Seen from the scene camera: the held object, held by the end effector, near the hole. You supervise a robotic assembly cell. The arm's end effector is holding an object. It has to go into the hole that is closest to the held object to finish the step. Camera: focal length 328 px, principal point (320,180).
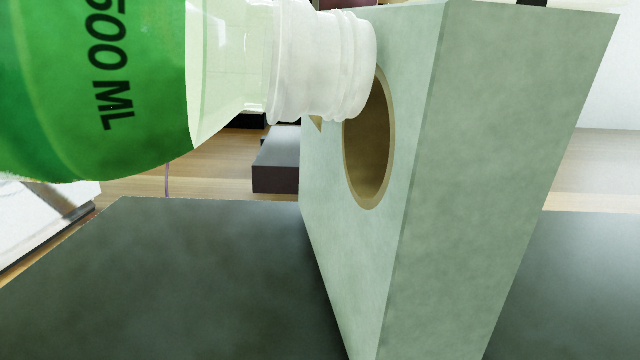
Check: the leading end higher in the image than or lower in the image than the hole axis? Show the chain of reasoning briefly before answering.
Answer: Leading end at (357,71), hole at (362,137)
Gap along the axis ≈ 1.8 mm
Pushed straight in, it lands at (363,71)
Its miss has a component of 65.6 px toward the top of the picture
Scale that way ≈ 3.71 px/mm
Offset = 65.6 / 3.71 = 17.7 mm
So: higher
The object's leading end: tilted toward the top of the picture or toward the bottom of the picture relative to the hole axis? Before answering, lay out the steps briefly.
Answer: Leading end at (357,71)
50 mm back along its center line: (155,44)
If it were straight, that would be at (157,64)
The difference has a component of 20.2 px toward the top of the picture
At about 4.54 px/mm, that's 20.2 / 4.54 = 4.4 mm
Its rear end leans asin(4.4 / 50) = 5° that way, so its leading end points toward the bottom of the picture
So: down
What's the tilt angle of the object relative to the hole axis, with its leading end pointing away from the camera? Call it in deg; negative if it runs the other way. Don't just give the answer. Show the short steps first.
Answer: Leading end at (357,71)
50 mm back along its center line: (155,44)
If it were straight, that would be at (157,64)
The difference has a component of 1.1 px nearer to the camera
At about 1.21 px/mm, that's 1.1 / 1.21 = 0.9 mm
Its rear end leans asin(0.9 / 50) = 1° that way, so its leading end points further from the camera
So: +1
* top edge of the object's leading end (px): (363,21)
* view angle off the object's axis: 70 degrees
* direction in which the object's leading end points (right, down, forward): [0.96, 0.04, 0.26]
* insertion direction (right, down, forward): [0.97, -0.04, 0.22]
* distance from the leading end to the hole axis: 17.7 mm
